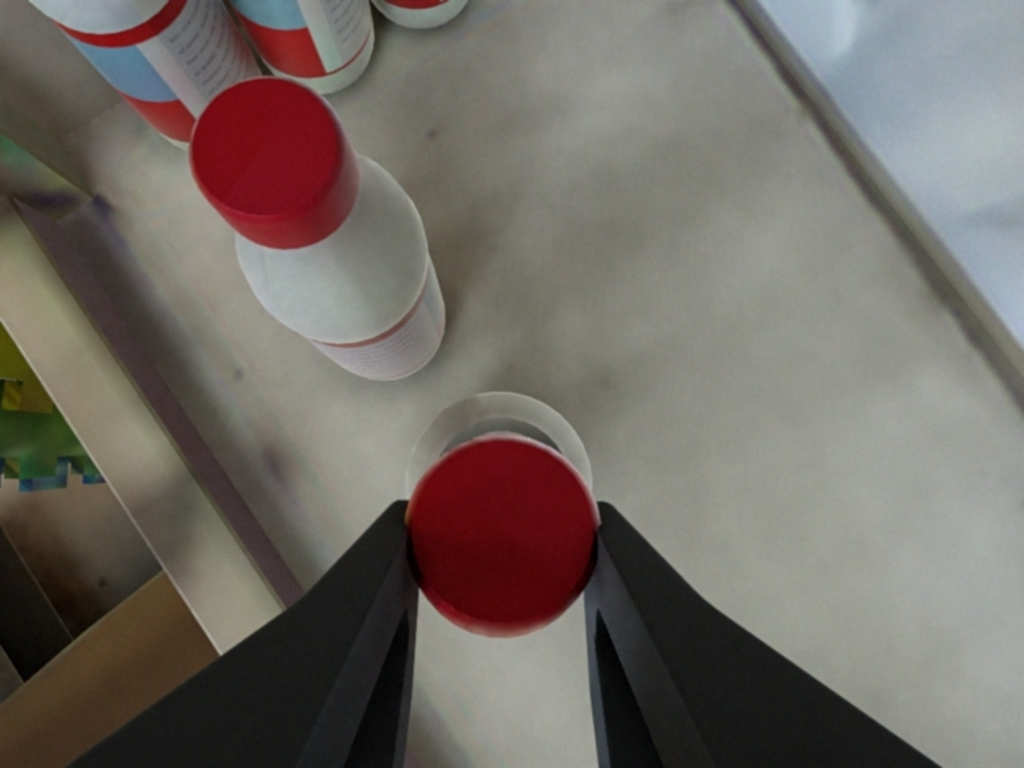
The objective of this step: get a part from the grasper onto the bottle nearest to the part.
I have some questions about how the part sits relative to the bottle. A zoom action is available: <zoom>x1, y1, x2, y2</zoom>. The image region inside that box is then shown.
<zoom>250, 290, 720, 760</zoom>
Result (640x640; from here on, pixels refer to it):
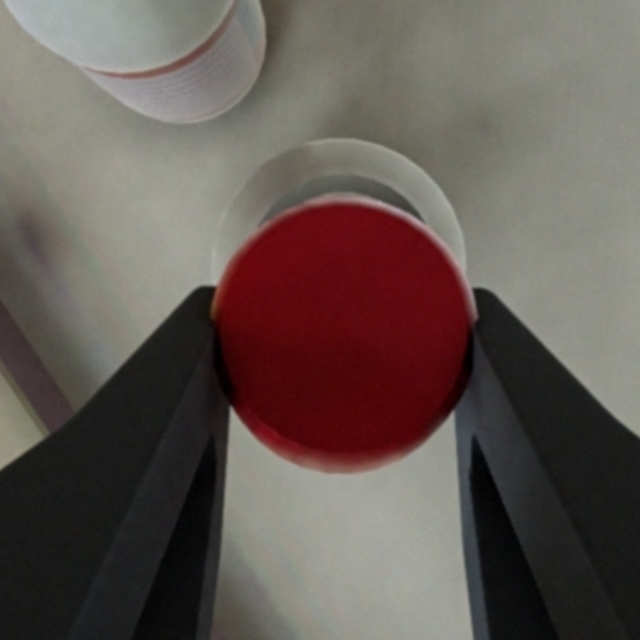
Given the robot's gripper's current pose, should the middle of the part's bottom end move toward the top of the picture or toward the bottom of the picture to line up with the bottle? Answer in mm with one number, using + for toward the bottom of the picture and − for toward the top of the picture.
-7.6
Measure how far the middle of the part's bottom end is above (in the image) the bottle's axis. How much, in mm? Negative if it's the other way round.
-7.6
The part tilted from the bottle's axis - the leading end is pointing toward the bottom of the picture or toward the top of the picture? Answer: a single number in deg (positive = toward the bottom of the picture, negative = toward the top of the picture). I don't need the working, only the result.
+11.8
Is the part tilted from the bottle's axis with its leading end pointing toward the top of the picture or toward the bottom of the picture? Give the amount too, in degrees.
down, 11.8 degrees
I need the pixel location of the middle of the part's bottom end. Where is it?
(343, 345)
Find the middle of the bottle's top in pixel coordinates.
(342, 269)
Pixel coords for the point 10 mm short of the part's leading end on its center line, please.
(343, 331)
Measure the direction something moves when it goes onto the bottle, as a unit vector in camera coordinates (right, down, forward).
[-0.02, 0.11, 0.99]
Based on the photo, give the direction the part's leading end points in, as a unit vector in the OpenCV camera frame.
[-0.02, 0.31, 0.95]
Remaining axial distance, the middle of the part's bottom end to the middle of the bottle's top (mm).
Hard to tell from nearly end-on: probably 1 to 15 mm. A look from the side would settle it.
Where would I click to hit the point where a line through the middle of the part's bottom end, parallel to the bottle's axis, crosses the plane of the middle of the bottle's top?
(342, 338)
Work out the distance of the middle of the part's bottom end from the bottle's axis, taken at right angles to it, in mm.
7.6 mm
